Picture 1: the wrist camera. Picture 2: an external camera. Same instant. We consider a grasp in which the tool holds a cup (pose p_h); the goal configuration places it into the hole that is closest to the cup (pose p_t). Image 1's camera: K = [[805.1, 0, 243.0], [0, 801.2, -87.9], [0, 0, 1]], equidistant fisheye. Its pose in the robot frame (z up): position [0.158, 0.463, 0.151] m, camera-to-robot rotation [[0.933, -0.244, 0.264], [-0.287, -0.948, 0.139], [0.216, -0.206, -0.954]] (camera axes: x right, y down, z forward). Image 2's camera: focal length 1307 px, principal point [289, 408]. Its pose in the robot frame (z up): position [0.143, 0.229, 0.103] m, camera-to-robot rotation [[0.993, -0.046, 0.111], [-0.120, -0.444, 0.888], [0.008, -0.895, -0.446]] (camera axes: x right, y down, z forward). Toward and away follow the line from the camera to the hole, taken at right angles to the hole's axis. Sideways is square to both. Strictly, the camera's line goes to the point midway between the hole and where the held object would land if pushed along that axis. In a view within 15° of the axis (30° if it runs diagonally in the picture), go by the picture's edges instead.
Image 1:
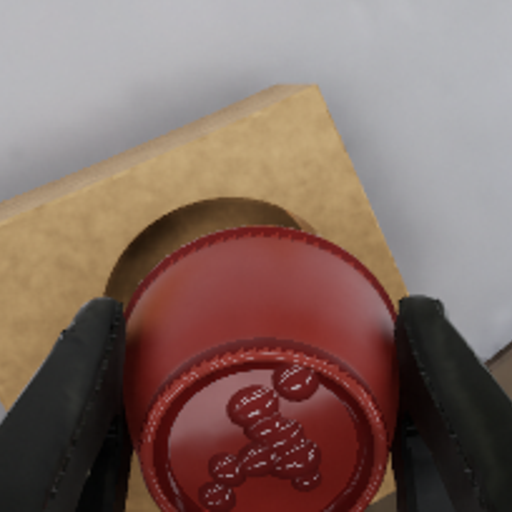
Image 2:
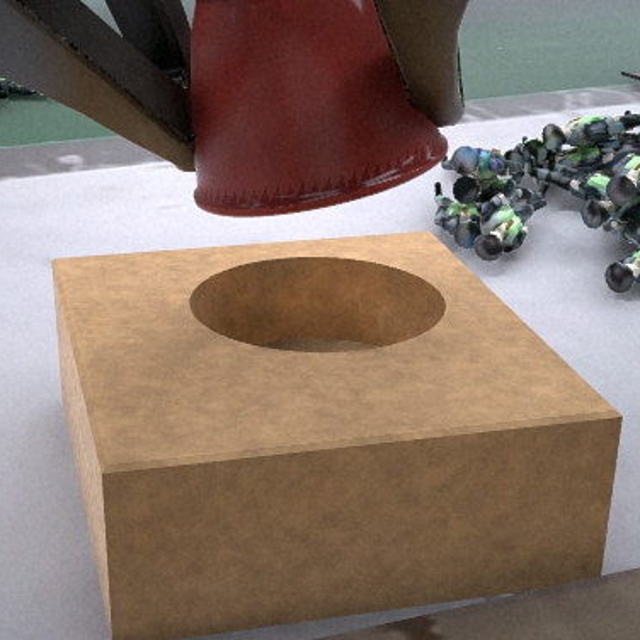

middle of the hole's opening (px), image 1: [228, 317]
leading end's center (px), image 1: [260, 359]
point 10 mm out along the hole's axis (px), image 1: [241, 335]
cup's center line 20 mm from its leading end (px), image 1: [262, 415]
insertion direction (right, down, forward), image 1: [-0.22, 0.21, 0.95]
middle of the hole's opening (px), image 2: [317, 300]
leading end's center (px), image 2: [321, 174]
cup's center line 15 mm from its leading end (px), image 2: [300, 75]
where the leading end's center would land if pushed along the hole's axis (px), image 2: [318, 301]
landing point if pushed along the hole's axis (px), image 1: [229, 318]

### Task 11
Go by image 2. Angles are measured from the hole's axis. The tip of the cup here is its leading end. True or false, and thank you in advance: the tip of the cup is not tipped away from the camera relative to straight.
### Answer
True

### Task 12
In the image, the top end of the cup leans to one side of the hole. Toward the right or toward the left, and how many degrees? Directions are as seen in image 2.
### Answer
Toward the left, 12.7°

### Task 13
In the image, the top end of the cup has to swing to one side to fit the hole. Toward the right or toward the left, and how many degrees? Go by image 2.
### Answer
Toward the right, 12.7°

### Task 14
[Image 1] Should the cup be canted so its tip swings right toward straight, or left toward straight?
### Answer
Left

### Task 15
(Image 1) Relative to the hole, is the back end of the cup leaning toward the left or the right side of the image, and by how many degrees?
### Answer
Toward the left side, 10.6 degrees

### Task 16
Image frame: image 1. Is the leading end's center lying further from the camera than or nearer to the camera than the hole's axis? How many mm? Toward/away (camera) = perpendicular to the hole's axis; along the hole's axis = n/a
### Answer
0 mm

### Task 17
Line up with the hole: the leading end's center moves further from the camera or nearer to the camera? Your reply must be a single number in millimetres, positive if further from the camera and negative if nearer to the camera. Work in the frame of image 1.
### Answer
0
